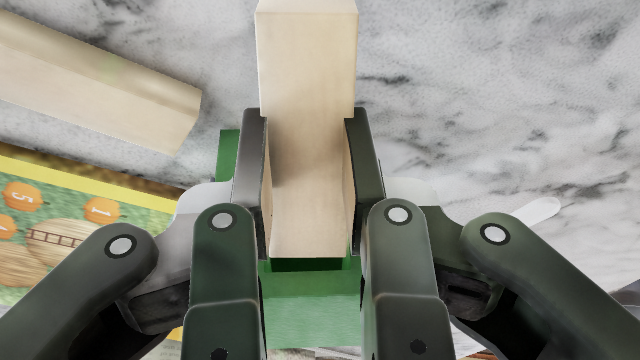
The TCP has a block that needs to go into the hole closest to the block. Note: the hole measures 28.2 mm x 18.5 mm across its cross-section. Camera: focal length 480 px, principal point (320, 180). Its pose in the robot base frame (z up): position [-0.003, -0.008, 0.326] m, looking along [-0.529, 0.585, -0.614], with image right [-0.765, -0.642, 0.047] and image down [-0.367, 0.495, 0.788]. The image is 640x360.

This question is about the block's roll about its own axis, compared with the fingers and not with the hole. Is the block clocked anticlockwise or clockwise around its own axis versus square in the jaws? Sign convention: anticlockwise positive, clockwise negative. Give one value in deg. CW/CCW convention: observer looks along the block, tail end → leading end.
-2
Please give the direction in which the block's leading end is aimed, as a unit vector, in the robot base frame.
[-0.59, 0.74, 0.33]
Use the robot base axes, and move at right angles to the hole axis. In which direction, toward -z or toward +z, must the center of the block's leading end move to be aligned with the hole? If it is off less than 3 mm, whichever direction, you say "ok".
ok
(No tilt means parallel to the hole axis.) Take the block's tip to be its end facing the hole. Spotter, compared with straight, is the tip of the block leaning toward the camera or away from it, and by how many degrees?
Toward the camera, 19°
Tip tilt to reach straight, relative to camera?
19° away from the camera.
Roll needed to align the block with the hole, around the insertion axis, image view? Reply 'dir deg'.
ccw 2
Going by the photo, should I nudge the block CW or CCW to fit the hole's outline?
Nudge it 2° CCW.
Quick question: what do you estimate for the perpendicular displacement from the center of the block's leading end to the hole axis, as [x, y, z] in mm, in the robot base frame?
[0.3, 0.2, -0.5]
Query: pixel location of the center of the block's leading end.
(307, 242)
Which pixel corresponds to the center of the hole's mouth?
(306, 246)
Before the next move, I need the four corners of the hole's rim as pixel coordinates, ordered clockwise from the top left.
(265, 223), (346, 221), (351, 269), (263, 272)
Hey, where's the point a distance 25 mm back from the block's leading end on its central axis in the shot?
(307, 178)
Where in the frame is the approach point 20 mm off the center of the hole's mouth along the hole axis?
(306, 212)
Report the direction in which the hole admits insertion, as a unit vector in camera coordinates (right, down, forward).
[-0.01, 0.62, 0.79]
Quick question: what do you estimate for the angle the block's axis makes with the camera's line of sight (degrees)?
50
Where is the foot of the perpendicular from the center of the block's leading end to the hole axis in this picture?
(306, 241)
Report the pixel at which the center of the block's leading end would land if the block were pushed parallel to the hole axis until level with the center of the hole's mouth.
(307, 247)
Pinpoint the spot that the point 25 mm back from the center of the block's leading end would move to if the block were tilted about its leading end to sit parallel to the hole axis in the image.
(307, 198)
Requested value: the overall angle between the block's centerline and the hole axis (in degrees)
19
